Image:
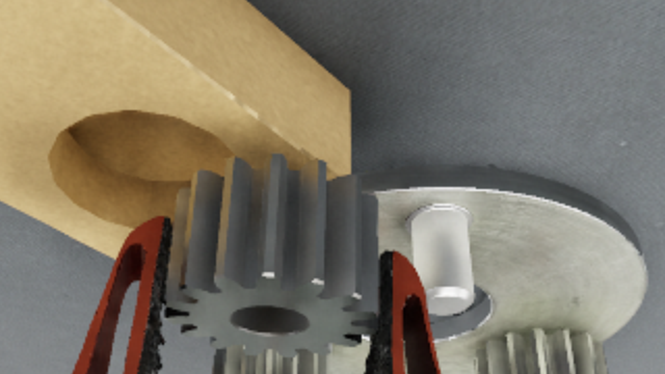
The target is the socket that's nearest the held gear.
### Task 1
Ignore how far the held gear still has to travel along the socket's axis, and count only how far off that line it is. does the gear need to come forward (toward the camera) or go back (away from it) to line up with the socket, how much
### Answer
back, 3.0 mm
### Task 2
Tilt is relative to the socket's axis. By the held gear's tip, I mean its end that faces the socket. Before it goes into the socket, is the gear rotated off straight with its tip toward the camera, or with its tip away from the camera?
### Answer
It's rotated with its tip toward the camera.
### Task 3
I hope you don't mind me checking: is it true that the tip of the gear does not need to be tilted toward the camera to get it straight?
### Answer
Yes
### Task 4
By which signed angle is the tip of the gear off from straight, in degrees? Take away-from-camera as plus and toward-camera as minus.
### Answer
-4.3°
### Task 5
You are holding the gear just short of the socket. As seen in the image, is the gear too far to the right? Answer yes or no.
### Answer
Yes
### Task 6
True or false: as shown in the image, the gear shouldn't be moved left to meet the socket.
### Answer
False
